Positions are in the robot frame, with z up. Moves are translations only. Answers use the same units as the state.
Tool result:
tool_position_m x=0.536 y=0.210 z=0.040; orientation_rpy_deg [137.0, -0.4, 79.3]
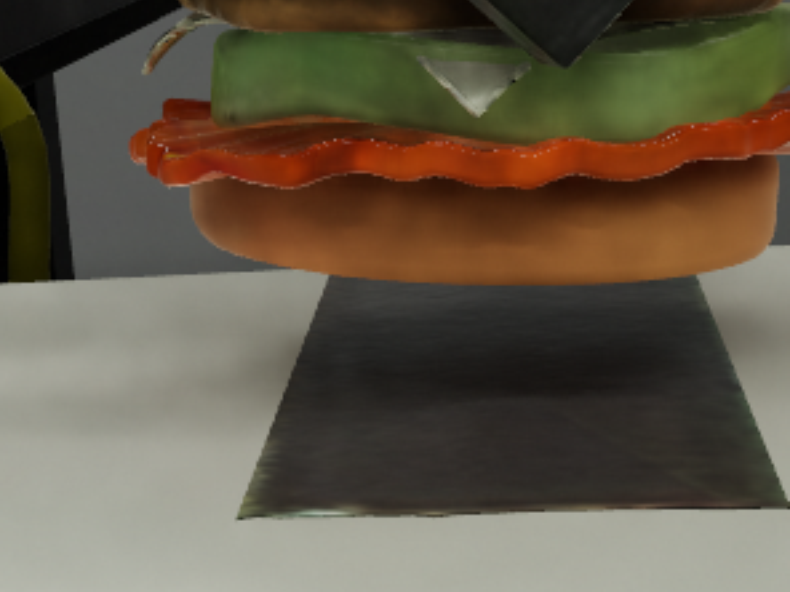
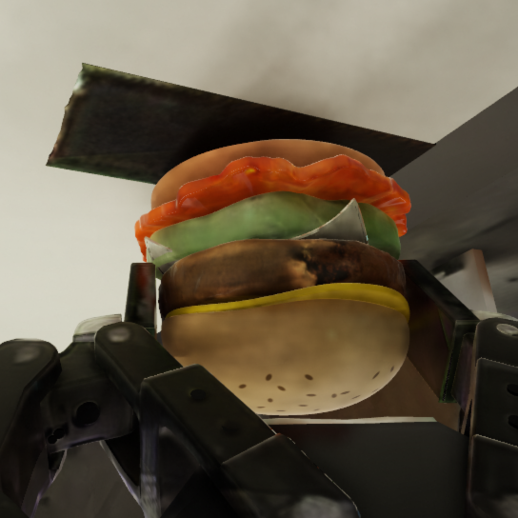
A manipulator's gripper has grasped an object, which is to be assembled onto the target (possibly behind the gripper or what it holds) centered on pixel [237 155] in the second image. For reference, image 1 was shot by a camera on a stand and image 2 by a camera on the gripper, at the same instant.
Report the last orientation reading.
[137.0, -0.4, 79.3]

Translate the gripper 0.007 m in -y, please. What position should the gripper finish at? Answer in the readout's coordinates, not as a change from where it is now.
x=0.536 y=0.203 z=0.040
